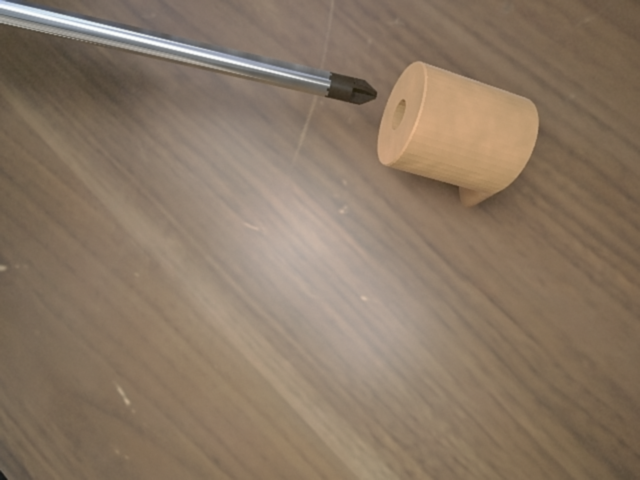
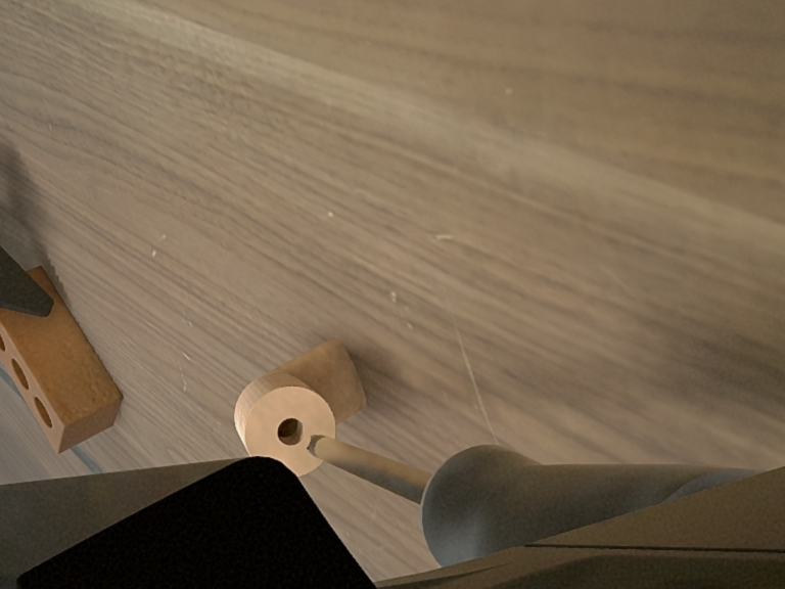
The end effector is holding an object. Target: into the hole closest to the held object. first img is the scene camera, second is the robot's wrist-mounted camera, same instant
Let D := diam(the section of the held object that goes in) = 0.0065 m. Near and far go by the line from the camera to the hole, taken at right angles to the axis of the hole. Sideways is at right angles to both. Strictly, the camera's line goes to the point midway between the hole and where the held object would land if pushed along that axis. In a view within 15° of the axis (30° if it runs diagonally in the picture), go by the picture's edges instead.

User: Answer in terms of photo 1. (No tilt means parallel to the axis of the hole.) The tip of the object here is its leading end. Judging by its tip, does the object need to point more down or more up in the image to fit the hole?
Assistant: down
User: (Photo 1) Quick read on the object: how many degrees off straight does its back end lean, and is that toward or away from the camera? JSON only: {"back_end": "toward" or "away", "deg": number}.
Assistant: {"back_end": "away", "deg": 5.4}
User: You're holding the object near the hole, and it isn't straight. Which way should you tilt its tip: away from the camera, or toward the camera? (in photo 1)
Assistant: away
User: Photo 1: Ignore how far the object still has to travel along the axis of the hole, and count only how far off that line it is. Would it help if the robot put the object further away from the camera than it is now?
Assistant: No
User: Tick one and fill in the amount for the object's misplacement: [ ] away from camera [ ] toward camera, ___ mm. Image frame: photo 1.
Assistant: Away from camera, 6 mm
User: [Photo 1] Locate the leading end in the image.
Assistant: [376, 95]
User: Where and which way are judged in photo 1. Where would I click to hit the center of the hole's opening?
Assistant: [398, 114]
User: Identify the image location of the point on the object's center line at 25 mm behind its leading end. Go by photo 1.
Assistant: [286, 75]
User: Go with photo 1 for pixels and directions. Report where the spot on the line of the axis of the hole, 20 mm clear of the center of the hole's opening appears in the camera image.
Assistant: [328, 92]
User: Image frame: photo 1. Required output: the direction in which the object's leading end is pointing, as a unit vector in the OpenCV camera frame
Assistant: [0.98, 0.18, 0.11]
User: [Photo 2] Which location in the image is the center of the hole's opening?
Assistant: [291, 431]
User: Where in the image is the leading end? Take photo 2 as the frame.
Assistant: [313, 443]
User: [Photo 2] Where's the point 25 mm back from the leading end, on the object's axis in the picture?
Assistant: [337, 453]
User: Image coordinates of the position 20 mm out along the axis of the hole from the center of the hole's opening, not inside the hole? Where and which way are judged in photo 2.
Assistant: [301, 444]
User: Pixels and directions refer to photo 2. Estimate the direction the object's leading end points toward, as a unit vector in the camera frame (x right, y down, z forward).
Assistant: [-0.35, 0.05, 0.94]
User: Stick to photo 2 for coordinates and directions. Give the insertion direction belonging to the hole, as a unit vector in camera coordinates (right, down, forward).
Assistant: [-0.26, -0.02, 0.96]
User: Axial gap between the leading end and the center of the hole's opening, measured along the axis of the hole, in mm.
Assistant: 6 mm
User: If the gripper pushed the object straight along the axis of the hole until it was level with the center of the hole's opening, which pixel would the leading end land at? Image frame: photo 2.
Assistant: [309, 439]
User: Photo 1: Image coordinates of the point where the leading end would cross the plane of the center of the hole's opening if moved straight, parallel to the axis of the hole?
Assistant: [396, 102]
